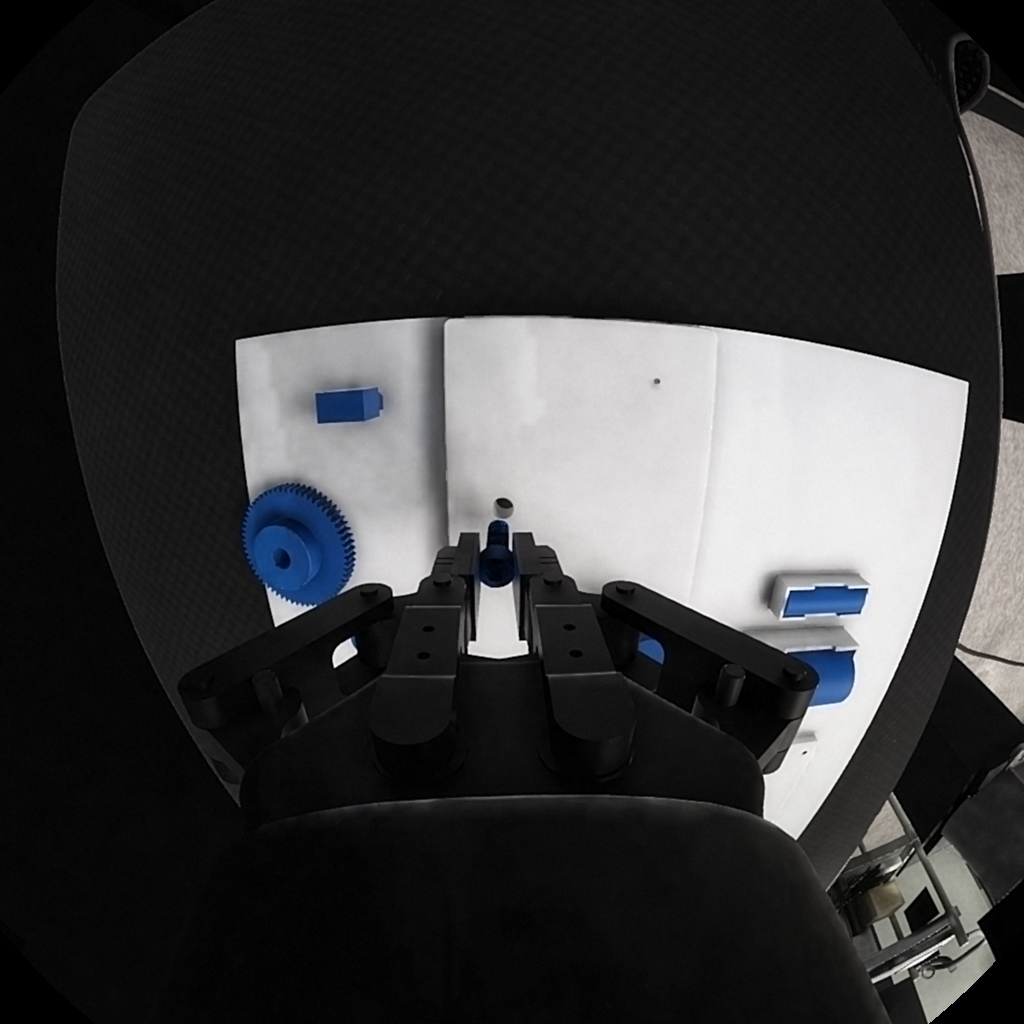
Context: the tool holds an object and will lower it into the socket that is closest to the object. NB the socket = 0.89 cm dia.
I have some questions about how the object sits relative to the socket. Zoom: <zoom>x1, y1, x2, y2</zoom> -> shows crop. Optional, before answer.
<zoom>440, 480, 540, 580</zoom>
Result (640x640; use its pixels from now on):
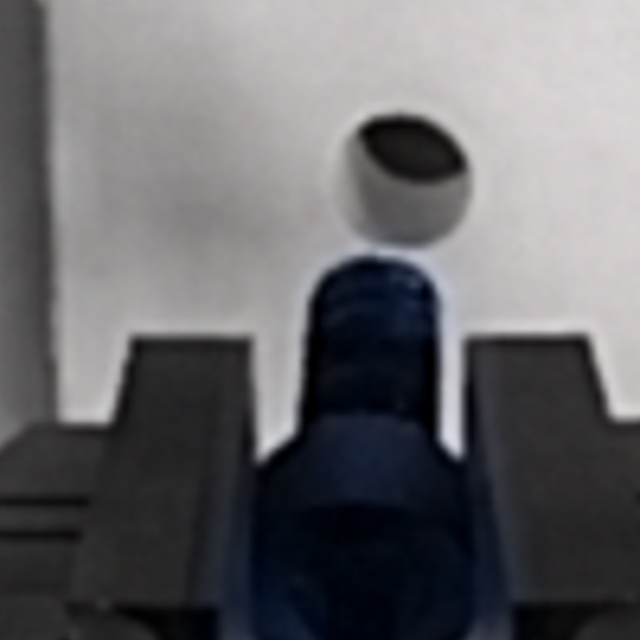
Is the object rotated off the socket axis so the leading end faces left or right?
Left
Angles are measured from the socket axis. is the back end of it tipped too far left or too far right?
right
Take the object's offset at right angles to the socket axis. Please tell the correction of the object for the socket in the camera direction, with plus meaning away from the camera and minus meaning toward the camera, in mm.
-4 mm
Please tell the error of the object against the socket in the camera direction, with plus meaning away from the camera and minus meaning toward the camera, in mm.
+4 mm
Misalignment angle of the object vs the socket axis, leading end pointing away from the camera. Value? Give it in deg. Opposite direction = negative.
-9.7
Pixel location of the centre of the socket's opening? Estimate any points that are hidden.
[398, 182]
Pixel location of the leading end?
[375, 309]
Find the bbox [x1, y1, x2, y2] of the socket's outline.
[328, 113, 469, 249]
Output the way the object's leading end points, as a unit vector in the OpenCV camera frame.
[0.01, -0.50, 0.86]
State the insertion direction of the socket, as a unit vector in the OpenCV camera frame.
[0.10, -0.31, 0.95]
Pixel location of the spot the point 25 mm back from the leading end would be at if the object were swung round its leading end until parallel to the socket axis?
[314, 474]
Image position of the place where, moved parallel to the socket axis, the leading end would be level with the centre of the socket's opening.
[396, 250]
